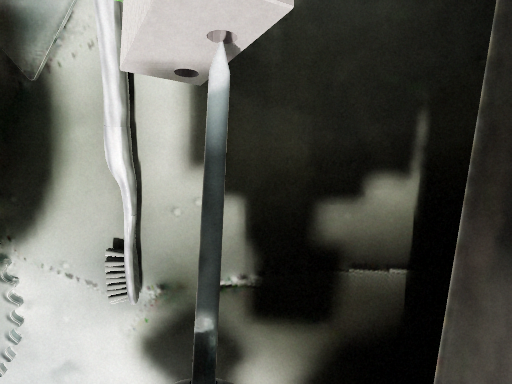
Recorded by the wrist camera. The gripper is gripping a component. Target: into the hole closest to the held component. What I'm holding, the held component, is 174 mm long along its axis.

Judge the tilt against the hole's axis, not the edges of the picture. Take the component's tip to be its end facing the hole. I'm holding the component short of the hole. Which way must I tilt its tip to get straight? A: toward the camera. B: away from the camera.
A

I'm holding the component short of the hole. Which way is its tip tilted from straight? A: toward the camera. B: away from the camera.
B

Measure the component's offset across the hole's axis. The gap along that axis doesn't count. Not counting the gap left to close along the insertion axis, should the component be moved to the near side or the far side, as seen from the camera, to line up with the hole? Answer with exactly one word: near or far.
far

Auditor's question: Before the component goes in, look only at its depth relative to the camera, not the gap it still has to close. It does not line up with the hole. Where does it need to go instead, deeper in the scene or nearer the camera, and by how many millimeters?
Deeper in the scene, 4 mm
